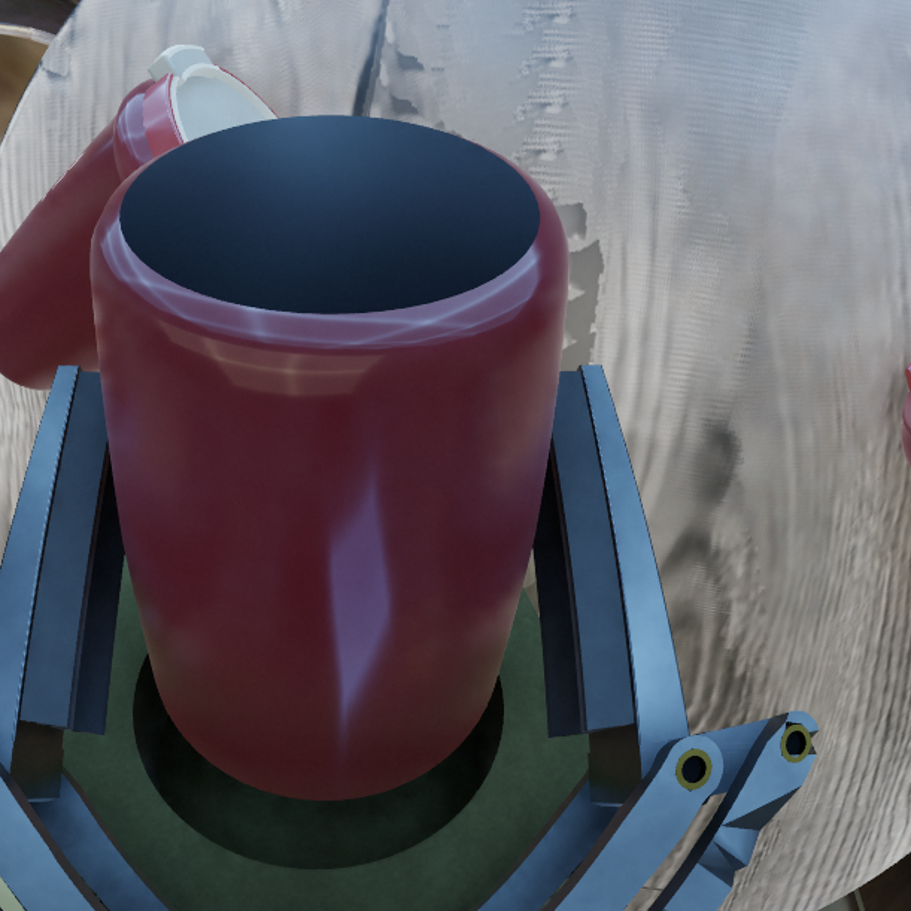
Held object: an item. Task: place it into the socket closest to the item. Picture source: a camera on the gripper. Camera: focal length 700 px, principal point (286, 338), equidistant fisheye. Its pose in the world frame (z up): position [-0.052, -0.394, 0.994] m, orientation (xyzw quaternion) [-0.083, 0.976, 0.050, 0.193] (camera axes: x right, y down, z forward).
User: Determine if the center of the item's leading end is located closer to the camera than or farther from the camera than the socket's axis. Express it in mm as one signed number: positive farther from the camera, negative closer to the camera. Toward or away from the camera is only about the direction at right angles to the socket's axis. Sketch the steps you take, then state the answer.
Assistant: Leading end at (326, 632), socket at (318, 694)
Gap along the axis ≈ 8.9 mm
Pushed straight in, it lands at (326, 652)
Its miss has a component of 42.6 px farther from the camera
Scale that way ≈ 3.41 px/mm
Offset = 42.6 / 3.41 = 12.5 mm
So: 12.5

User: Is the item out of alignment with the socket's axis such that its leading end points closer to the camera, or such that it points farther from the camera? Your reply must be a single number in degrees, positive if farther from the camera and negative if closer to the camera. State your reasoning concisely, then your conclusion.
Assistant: If it were straight, the item would be seen about 35° from end-on
It's seen about 27° from end-on
Its rear end leans 35 - 27 = 8° closer to the camera, so its leading end points farther from the camera
So: 8

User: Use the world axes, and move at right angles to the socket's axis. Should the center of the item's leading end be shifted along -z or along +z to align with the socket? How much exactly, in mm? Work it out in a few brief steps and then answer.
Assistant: Move right ≈ -1.8 mm, along [-0.93, -0.16, -0.34]
Move farther from the camera ≈ -12.5 mm, along [0.38, -0.40, -0.84]
z: -1.8 × -0.34 + -12.5 × -0.84 = 11.1 mm
So: +z, 11.1 mm

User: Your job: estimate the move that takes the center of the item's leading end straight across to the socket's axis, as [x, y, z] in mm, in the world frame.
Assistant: [-3.0, 5.3, 11.0]

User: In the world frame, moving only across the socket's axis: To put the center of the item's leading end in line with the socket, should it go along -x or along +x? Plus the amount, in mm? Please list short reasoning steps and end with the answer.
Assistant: Move right ≈ -1.8 mm, along [-0.93, -0.16, -0.34]
Move farther from the camera ≈ -12.5 mm, along [0.38, -0.40, -0.84]
x: -1.8 × -0.93 + -12.5 × 0.38 = -3.1 mm
So: -x, 3.1 mm

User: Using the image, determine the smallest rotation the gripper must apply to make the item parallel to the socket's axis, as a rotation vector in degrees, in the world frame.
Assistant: [7, 1, 3]

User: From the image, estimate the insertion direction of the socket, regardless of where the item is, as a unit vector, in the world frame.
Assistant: [0.00, 0.90, -0.43]

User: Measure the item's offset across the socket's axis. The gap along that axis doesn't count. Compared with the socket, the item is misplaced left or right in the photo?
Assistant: Right

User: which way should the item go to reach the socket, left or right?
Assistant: left

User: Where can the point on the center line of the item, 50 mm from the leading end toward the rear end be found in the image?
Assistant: (328, 507)

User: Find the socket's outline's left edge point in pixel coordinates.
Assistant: (135, 687)

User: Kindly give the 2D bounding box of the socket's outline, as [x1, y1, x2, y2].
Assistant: [132, 559, 503, 868]

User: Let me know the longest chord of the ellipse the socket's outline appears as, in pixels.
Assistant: 371 px

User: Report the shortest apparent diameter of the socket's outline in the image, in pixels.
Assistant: 308 px

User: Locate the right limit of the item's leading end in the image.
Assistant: (498, 625)

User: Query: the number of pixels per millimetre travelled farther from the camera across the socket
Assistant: 3.5
